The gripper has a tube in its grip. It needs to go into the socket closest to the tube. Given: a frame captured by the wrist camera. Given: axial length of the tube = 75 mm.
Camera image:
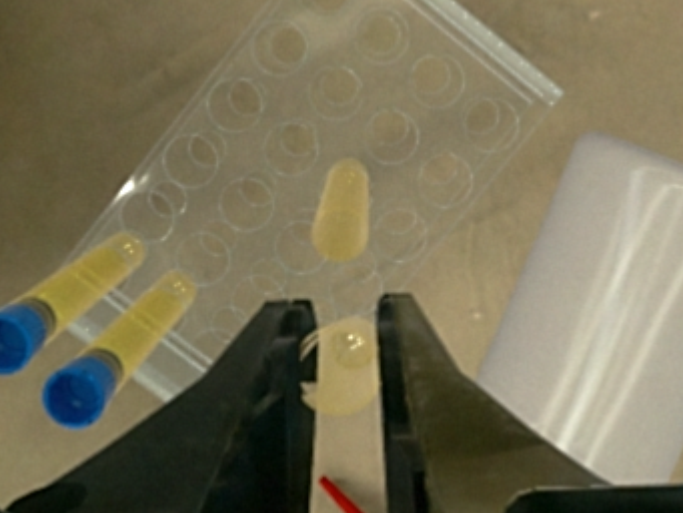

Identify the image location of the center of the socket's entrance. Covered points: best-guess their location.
x=355, y=290
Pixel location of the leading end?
x=354, y=343
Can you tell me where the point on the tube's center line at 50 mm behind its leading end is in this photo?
x=345, y=358
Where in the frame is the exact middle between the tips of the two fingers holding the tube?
x=338, y=279
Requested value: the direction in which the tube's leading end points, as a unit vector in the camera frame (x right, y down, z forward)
[-0.01, 0.13, 0.99]
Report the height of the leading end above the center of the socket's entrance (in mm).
51 mm
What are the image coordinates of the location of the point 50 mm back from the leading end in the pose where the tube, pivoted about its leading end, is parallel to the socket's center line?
x=348, y=444
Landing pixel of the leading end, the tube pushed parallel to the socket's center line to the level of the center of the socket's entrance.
x=357, y=281
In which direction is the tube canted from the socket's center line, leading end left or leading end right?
Right
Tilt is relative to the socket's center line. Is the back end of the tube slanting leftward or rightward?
It slants leftward.
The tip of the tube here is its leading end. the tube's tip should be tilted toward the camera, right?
yes
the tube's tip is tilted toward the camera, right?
no
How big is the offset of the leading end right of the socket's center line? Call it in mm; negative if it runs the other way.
0
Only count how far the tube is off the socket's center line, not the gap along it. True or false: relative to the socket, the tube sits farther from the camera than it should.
False
